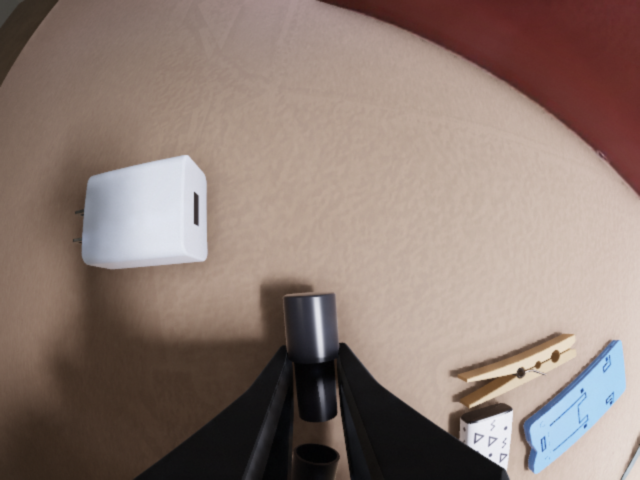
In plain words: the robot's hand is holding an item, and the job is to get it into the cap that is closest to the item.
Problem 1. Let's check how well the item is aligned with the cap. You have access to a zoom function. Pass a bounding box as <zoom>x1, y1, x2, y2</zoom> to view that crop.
<zoom>150, 230, 400, 480</zoom>
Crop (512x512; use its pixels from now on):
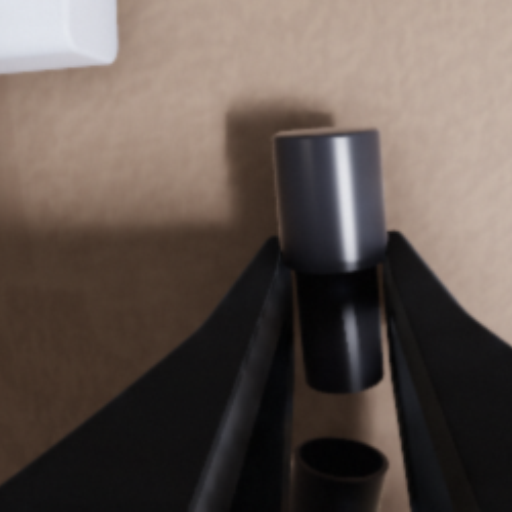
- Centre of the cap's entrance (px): (341, 456)
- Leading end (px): (344, 376)
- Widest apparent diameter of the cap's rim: 85 px
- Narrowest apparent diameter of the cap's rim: 38 px
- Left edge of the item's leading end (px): (305, 377)
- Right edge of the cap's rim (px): (383, 462)
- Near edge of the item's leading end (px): (341, 394)
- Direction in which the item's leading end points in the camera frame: [0.07, 0.99, -0.11]
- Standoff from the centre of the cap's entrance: 18.1 mm
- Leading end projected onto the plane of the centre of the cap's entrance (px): (329, 462)
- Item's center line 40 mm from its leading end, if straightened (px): (379, 153)

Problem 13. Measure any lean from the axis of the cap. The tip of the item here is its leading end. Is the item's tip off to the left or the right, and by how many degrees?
The right, 12°

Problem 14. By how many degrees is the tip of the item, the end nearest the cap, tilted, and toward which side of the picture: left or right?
12° to the right

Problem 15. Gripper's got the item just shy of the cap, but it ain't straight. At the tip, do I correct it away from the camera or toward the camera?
Toward

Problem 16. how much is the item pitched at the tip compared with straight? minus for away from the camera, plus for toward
-5°

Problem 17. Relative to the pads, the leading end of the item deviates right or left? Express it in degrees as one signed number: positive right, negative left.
1

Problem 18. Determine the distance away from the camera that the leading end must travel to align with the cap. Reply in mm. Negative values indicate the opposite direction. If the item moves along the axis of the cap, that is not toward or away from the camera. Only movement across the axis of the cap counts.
2.7

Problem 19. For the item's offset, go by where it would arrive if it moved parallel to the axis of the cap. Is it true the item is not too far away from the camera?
Yes

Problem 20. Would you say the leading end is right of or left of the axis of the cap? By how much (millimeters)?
Left, 2.0 mm

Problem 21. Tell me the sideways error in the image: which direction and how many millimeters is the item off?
Left, 2.0 mm
